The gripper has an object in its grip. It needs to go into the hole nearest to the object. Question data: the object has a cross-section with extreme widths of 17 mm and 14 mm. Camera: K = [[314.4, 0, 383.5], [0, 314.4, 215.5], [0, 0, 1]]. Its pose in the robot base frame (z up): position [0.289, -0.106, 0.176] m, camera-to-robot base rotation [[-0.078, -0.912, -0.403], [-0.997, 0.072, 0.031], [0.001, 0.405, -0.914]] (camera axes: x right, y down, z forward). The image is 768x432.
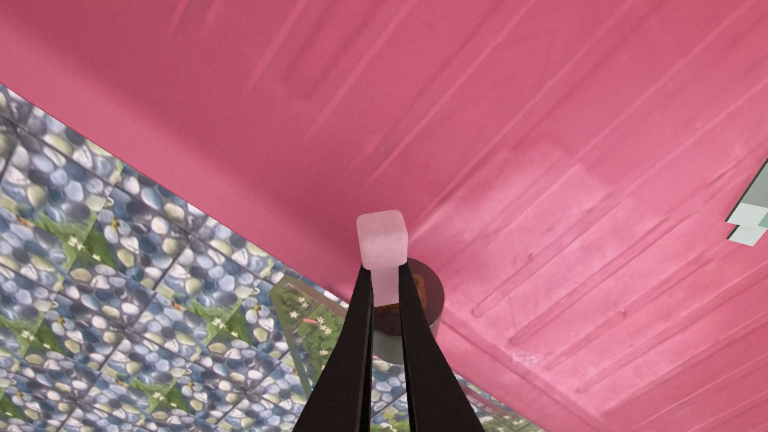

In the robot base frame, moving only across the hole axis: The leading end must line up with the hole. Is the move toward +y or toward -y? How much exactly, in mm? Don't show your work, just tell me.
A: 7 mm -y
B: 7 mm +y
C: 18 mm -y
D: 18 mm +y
A
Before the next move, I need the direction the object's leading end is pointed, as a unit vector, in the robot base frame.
[-0.91, 0.04, -0.41]
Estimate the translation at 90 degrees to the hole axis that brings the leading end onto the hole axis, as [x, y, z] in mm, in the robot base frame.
[0.0, -6.8, -0.5]
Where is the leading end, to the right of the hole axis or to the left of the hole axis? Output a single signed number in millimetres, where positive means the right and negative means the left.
-7
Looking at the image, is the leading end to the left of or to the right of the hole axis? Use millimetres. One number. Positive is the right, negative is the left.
-7
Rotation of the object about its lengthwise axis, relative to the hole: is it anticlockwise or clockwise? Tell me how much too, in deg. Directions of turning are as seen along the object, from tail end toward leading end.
9° anticlockwise
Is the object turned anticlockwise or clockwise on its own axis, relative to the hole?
Anticlockwise
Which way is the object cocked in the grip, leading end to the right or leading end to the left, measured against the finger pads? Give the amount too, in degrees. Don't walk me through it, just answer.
0°
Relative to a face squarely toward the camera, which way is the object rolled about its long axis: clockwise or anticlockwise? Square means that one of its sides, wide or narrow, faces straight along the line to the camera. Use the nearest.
Anticlockwise
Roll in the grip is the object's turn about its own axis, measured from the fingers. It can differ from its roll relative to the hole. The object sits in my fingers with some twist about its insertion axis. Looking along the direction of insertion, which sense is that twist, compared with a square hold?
Counterclockwise
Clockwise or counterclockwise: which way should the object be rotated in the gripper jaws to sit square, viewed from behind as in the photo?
Clockwise
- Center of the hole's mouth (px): (400, 292)
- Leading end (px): (385, 293)
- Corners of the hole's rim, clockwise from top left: (379, 278), (418, 277), (421, 308), (380, 309)
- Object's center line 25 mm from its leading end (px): (383, 263)
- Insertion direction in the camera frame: [0.04, 0.67, 0.74]
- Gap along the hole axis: 1 mm
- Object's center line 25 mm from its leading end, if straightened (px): (383, 262)
